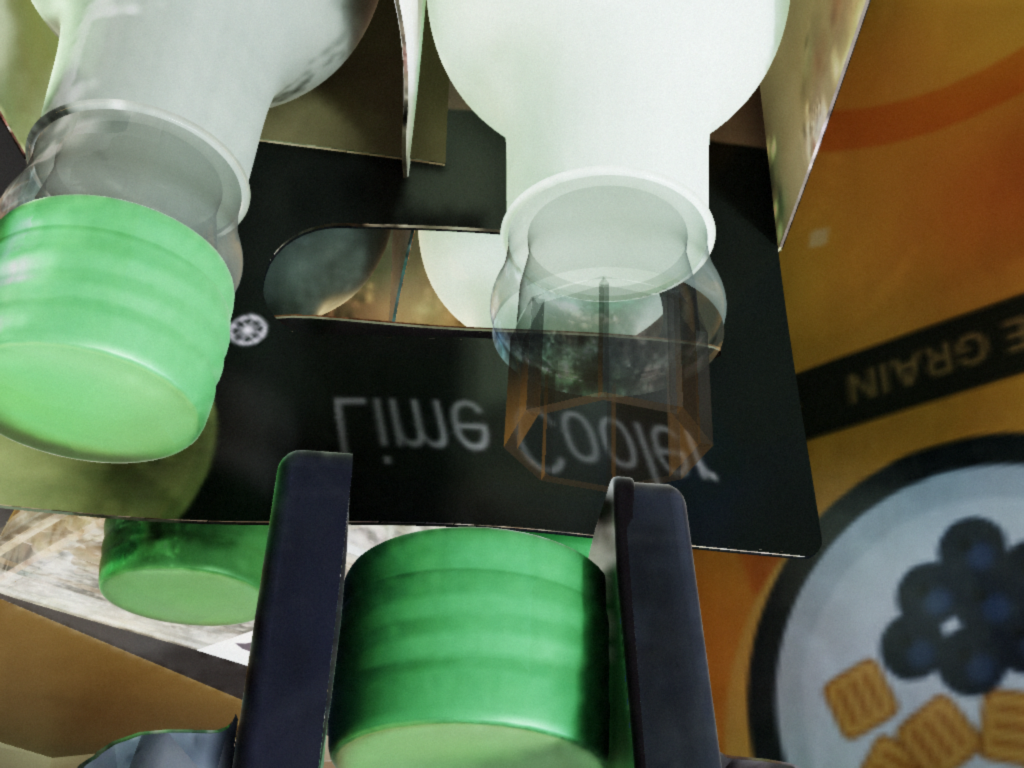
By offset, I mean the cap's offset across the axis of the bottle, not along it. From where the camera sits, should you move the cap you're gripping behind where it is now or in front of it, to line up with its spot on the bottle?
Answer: In front
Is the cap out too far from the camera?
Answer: Yes
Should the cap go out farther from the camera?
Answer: No
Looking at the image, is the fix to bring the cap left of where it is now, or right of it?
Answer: The fix is to bring it right.
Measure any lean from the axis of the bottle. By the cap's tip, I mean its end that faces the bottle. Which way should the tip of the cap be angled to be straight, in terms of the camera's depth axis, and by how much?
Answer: Toward the camera, 5°
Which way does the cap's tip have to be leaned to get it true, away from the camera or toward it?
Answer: Toward
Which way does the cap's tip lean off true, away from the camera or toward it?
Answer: Away
